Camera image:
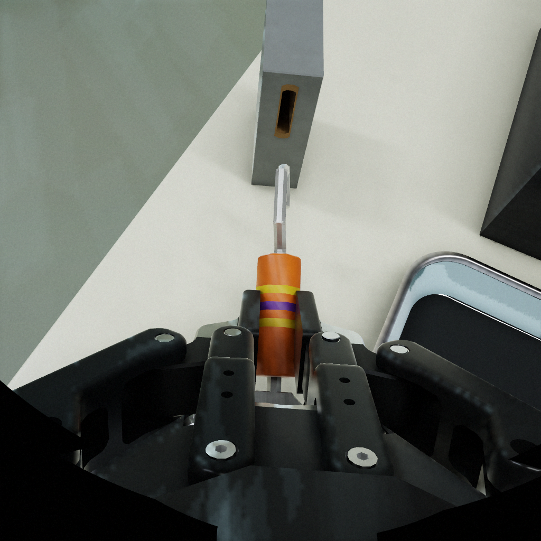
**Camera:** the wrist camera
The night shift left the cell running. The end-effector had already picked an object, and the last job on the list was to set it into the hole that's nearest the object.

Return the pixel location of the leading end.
(284, 164)
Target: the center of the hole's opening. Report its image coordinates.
(285, 113)
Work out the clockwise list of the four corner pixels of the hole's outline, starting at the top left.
(282, 89), (296, 91), (288, 134), (276, 132)
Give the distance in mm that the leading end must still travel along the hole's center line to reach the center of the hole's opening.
26.7 mm
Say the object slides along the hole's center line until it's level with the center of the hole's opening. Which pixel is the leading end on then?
(285, 112)
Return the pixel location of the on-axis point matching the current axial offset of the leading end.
(284, 164)
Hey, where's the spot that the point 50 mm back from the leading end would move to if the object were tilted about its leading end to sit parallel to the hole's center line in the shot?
(280, 279)
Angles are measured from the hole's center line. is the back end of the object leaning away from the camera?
yes
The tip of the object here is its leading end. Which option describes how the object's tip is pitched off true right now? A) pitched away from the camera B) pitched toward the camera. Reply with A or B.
B
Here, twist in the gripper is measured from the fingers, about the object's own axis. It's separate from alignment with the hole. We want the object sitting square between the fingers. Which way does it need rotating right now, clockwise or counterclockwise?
It needs rotating clockwise, by 7°.
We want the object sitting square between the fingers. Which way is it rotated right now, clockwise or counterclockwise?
Right now it's rotated counterclockwise, by 7°.
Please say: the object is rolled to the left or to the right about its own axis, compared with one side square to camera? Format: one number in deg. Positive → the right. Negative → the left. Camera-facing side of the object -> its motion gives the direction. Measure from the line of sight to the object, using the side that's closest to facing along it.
-4
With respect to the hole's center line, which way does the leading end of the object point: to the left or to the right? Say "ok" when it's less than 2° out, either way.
ok
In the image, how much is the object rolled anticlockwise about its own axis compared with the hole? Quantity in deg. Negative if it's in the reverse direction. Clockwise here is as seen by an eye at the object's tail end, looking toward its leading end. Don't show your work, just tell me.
9
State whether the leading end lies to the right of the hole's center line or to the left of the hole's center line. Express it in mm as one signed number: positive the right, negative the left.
0.0
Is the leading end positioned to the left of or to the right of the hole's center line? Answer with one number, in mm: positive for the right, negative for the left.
0.0
